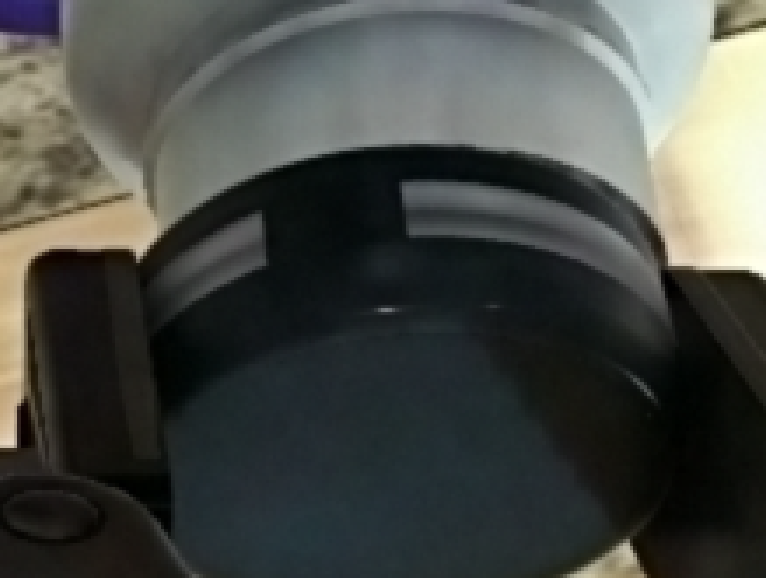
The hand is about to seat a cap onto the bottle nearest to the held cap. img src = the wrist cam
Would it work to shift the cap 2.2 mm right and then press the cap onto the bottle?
Not yet. Tilt the cap's tail end 2° farther from the camera, pivoting on its leading end. Then make that move, and push it straight on.
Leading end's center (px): (382, 320)
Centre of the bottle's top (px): (411, 303)
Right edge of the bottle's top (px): (672, 277)
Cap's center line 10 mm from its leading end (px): (397, 435)
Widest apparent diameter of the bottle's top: 514 px
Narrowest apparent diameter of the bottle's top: 287 px
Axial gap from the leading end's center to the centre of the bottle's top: 1.6 mm
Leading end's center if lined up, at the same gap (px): (413, 321)
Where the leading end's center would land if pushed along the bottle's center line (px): (380, 302)
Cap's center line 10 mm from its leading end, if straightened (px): (394, 439)
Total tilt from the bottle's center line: 3°
